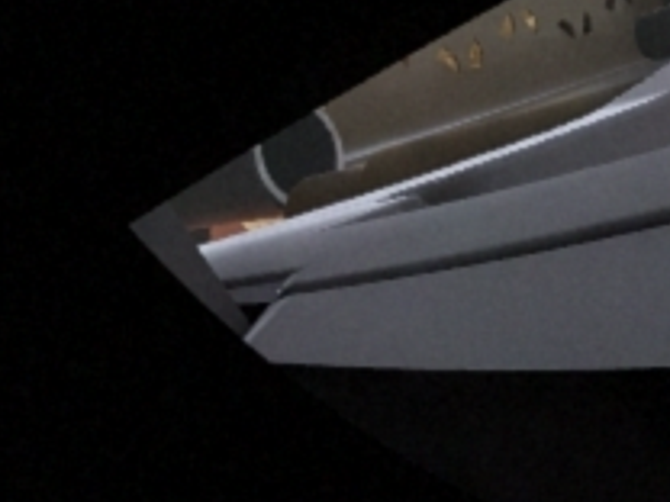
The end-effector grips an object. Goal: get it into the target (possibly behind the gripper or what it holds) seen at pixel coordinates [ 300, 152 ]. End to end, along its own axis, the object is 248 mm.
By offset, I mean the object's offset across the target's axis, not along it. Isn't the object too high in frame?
No
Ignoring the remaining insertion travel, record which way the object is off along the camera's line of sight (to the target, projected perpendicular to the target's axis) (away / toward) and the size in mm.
Toward, 1.0 mm
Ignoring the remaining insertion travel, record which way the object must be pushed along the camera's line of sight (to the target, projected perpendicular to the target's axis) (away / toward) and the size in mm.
Away, 1.0 mm
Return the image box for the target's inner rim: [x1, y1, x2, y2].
[262, 107, 335, 198]
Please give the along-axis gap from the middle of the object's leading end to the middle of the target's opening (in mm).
1.3 mm
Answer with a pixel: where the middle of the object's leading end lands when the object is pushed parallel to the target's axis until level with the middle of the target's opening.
(312, 222)
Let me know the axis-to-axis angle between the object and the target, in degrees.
0.7 degrees
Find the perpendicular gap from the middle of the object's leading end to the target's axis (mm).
10.6 mm
